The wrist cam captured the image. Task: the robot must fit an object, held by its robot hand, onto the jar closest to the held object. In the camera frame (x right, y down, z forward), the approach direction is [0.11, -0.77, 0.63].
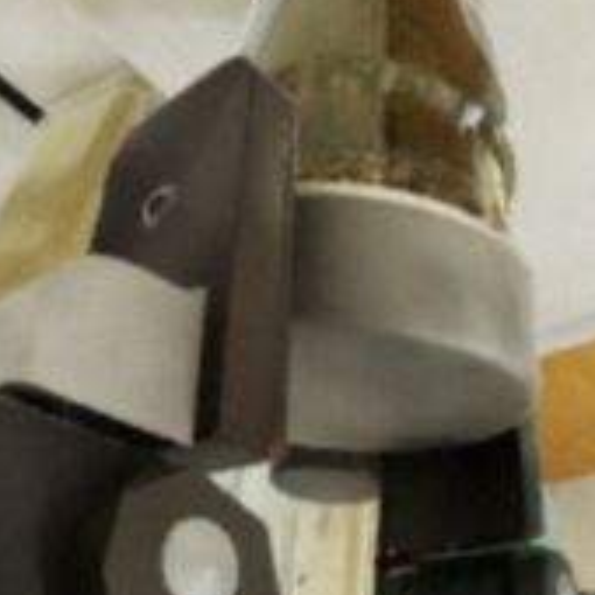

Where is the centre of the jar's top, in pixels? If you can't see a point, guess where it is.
[352, 262]
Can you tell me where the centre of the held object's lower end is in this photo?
[342, 295]
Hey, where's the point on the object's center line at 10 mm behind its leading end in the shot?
[335, 375]
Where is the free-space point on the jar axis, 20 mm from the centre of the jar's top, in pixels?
[340, 408]
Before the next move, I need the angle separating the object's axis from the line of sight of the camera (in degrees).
64 degrees
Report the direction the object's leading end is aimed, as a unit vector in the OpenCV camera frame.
[0.11, -0.86, 0.49]
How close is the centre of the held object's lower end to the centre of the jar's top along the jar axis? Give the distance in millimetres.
5.6 mm
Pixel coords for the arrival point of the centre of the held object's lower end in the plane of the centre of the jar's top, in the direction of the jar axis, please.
[346, 258]
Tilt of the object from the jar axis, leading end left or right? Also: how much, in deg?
0 degrees
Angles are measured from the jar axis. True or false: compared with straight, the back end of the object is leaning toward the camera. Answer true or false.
false
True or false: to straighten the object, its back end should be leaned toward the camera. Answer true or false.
true
